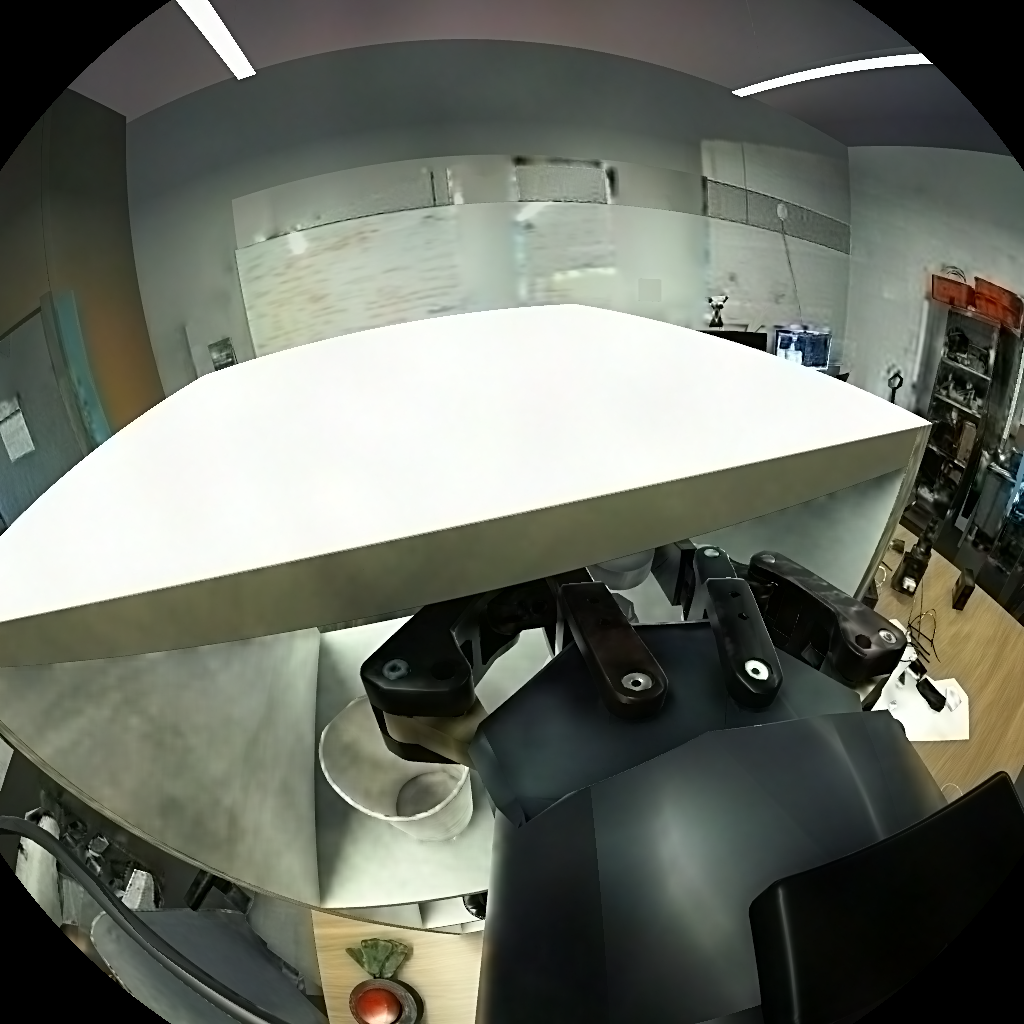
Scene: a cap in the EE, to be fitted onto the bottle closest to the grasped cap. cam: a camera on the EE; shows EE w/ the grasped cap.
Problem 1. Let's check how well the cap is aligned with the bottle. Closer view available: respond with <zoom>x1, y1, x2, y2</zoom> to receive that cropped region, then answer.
<zoom>550, 500, 700, 650</zoom>
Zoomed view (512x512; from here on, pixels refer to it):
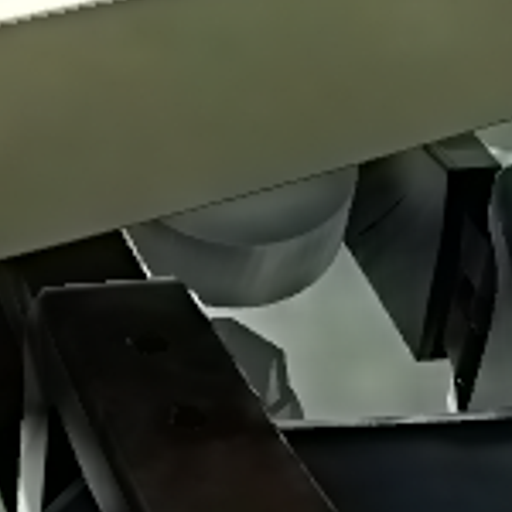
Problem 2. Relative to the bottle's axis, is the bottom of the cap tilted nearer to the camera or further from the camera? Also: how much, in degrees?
further, 10°
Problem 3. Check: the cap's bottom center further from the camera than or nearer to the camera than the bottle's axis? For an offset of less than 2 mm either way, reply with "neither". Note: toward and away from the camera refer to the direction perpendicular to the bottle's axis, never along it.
further
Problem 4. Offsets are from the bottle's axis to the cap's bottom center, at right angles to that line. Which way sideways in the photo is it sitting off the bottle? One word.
right
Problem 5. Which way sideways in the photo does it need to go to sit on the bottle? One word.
left
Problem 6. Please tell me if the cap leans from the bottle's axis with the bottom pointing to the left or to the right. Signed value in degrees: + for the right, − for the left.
-3
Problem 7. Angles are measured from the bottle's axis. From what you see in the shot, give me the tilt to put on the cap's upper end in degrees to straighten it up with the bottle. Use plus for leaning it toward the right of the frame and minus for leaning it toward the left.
-3°
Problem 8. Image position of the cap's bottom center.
(224, 213)
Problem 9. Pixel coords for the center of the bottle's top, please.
(203, 376)
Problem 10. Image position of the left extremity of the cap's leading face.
(105, 198)
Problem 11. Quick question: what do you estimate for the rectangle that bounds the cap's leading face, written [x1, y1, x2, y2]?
[104, 125, 343, 310]
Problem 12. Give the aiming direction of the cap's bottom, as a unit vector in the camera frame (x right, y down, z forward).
[0.07, 0.73, 0.68]
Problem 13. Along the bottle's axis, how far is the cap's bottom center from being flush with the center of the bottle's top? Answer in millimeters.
22.4 mm
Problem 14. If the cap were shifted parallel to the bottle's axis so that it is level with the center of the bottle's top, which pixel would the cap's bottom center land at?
(211, 351)
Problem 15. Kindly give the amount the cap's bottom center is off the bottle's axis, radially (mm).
4.5 mm
